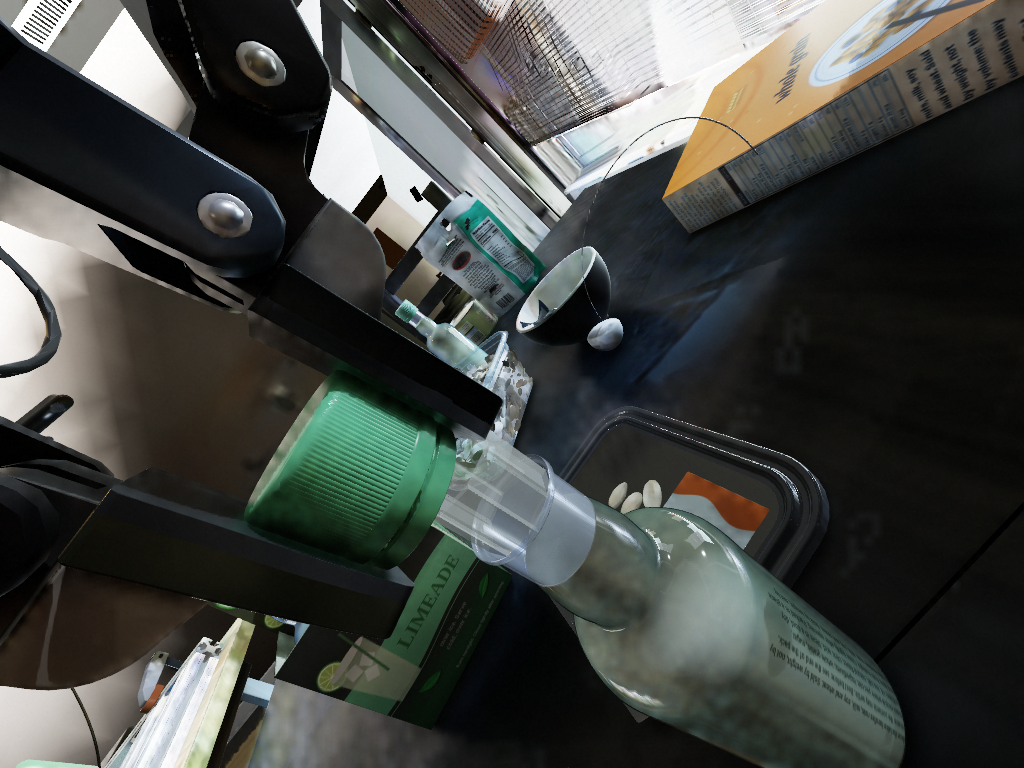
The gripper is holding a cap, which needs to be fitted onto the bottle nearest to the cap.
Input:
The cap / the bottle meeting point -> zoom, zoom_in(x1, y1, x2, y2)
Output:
zoom_in(150, 310, 540, 700)
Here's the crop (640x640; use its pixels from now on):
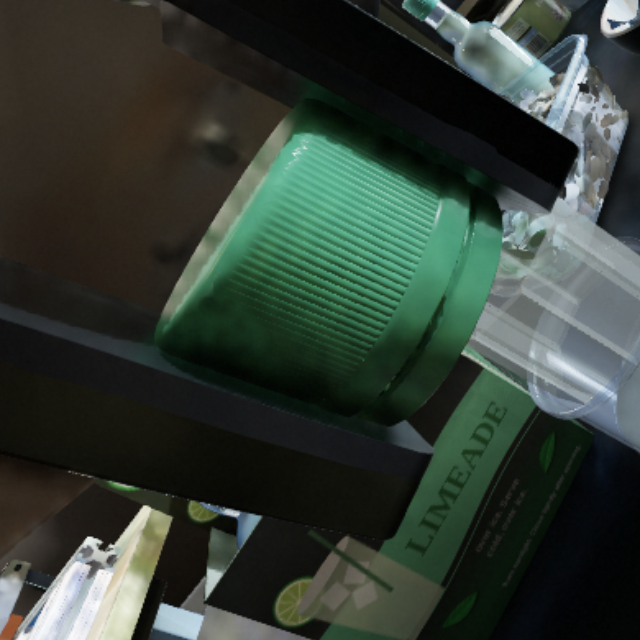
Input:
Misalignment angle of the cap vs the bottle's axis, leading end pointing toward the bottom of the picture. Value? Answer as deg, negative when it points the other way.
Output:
-6
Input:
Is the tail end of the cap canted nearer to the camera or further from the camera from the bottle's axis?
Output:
nearer
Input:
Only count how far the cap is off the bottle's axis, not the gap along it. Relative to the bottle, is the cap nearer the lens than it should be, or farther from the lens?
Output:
Nearer
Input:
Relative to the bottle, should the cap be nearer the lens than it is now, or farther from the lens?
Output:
Farther
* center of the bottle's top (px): [500, 262]
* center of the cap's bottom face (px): [431, 300]
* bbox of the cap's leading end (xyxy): [364, 192, 504, 428]
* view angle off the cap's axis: 68 deg
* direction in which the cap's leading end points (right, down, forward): [0.75, 0.50, 0.44]
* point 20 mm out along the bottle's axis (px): [358, 171]
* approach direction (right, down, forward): [0.73, 0.58, 0.36]
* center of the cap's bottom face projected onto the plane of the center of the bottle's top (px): [487, 332]
